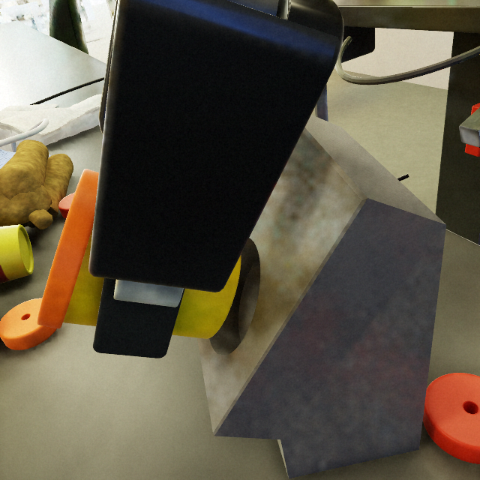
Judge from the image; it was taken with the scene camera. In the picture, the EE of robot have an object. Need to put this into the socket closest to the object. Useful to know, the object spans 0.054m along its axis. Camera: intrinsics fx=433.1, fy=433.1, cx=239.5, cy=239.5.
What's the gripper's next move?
Swing the object's back end 3 degrees toward the bottom of the picture and 3 degrees to the near side, pivoting on its leading end. Move the object 1.9 mm toward the bottom of the picture and 1.3 mm to the near side. Then slide it straight in.

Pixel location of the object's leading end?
(218, 286)

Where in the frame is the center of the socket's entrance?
(231, 294)

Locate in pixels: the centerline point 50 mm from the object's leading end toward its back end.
(75, 249)

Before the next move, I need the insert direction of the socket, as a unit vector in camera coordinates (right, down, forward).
[0.89, 0.23, 0.39]

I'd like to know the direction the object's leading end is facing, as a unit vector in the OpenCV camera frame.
[0.90, 0.27, 0.34]

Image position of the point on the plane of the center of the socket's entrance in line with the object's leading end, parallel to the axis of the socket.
(230, 289)
